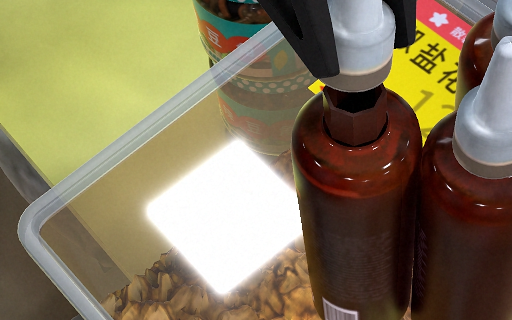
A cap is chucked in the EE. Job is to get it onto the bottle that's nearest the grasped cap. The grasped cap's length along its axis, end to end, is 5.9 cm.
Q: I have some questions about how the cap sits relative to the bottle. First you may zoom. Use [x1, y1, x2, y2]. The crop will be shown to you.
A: [250, 0, 430, 180]
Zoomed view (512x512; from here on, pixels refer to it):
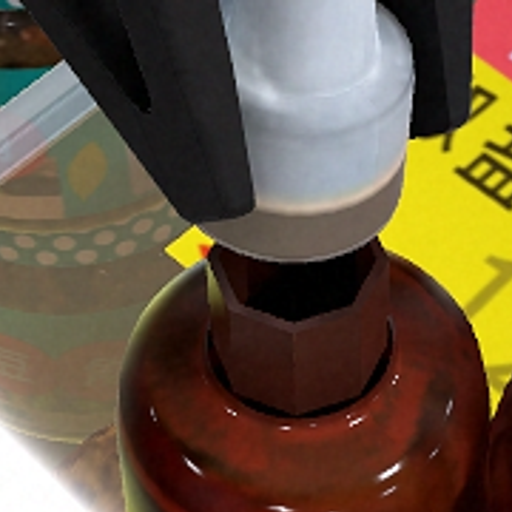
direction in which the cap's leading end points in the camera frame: [0.01, 0.63, 0.77]
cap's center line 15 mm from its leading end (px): (295, 90)
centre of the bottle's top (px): (296, 257)
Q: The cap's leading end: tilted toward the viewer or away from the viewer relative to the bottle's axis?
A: toward
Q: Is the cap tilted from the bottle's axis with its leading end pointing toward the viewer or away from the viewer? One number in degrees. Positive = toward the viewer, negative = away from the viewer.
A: +7
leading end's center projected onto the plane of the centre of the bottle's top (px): (288, 235)
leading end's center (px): (286, 181)
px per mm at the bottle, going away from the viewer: 6.5
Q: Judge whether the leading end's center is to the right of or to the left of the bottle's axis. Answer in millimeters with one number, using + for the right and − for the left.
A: -1
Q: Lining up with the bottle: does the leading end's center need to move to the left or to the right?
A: right
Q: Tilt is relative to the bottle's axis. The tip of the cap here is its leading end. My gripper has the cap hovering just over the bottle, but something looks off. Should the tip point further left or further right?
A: Further right.
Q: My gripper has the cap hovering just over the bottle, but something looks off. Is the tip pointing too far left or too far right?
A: Too far left.
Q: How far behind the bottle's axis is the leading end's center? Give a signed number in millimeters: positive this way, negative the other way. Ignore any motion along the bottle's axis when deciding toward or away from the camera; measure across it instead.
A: +3
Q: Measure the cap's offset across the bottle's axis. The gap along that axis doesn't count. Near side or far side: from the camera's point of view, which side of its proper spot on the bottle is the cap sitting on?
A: Far side
